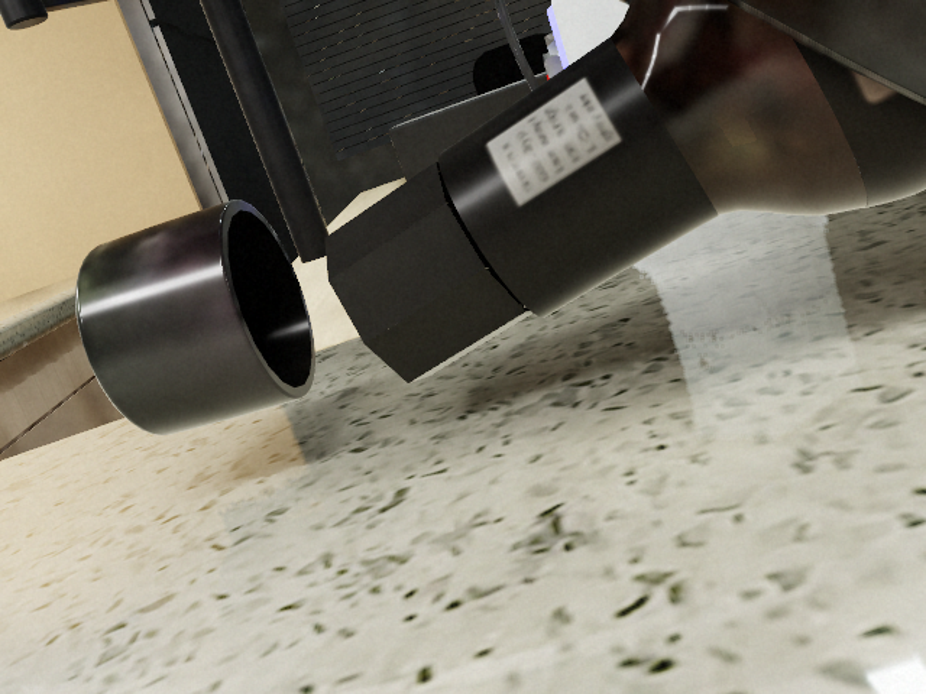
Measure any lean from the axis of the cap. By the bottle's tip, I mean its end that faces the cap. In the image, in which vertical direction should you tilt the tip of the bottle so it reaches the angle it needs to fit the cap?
Up

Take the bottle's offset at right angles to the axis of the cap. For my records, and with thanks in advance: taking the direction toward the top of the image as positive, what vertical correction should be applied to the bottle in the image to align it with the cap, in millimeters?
+6.4 mm

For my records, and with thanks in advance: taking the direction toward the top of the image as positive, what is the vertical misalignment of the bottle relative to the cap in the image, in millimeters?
-6.4 mm

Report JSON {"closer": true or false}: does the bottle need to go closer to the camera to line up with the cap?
{"closer": true}

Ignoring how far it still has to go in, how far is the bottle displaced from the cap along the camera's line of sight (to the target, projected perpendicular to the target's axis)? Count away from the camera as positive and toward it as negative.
+1.6 mm

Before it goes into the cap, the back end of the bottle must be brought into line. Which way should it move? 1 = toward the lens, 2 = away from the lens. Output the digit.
2

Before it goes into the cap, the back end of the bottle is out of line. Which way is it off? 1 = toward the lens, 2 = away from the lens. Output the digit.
1
